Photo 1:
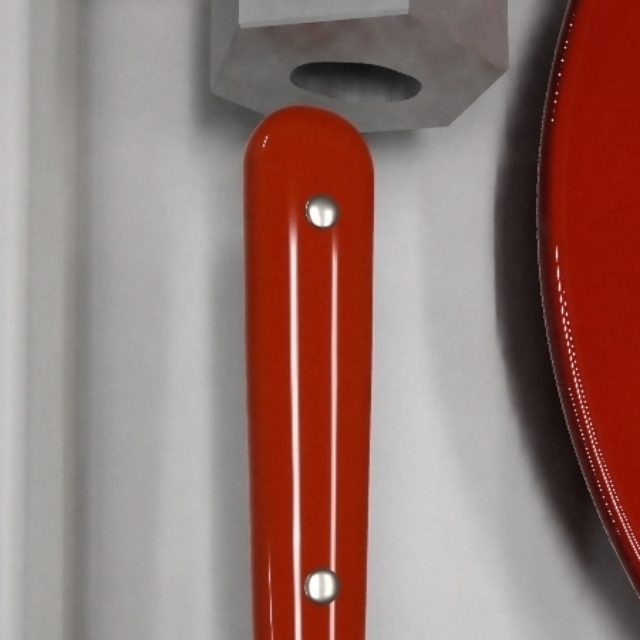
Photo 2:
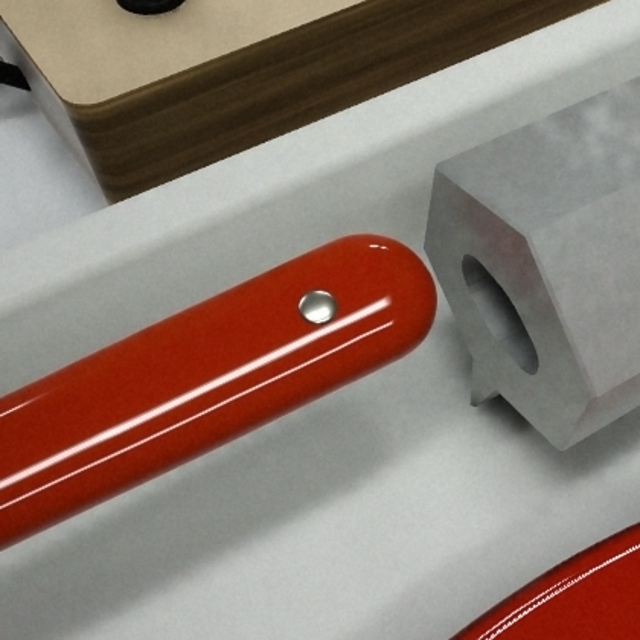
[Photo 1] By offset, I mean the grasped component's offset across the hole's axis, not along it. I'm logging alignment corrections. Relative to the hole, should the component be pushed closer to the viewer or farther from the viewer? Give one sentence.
It should be pushed farther from the viewer.

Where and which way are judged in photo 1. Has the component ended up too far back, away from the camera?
No

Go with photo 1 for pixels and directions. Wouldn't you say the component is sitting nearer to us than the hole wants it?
Yes

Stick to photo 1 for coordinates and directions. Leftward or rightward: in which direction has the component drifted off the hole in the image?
Leftward

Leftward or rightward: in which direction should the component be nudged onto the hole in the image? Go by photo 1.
Rightward
